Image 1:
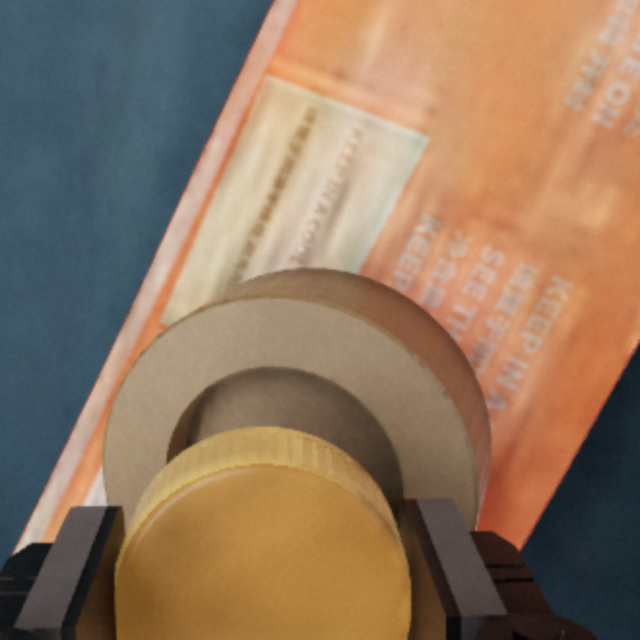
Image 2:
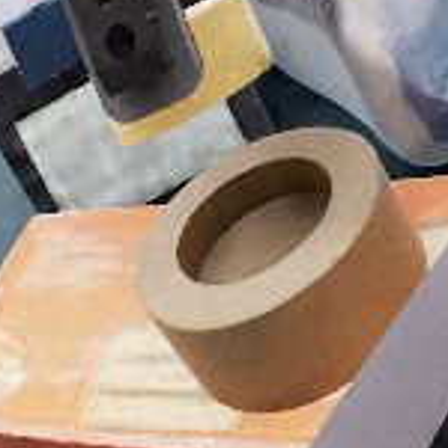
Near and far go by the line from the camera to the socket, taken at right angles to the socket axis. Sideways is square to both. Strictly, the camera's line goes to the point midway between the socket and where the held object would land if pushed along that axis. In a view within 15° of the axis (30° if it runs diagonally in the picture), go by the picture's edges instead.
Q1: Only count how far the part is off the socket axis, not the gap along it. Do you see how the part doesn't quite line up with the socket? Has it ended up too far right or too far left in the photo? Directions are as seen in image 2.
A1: It's ended up too far right.
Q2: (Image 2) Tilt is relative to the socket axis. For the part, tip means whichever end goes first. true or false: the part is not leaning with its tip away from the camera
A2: true
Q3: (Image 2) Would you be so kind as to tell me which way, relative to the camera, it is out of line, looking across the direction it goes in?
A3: Away from the camera
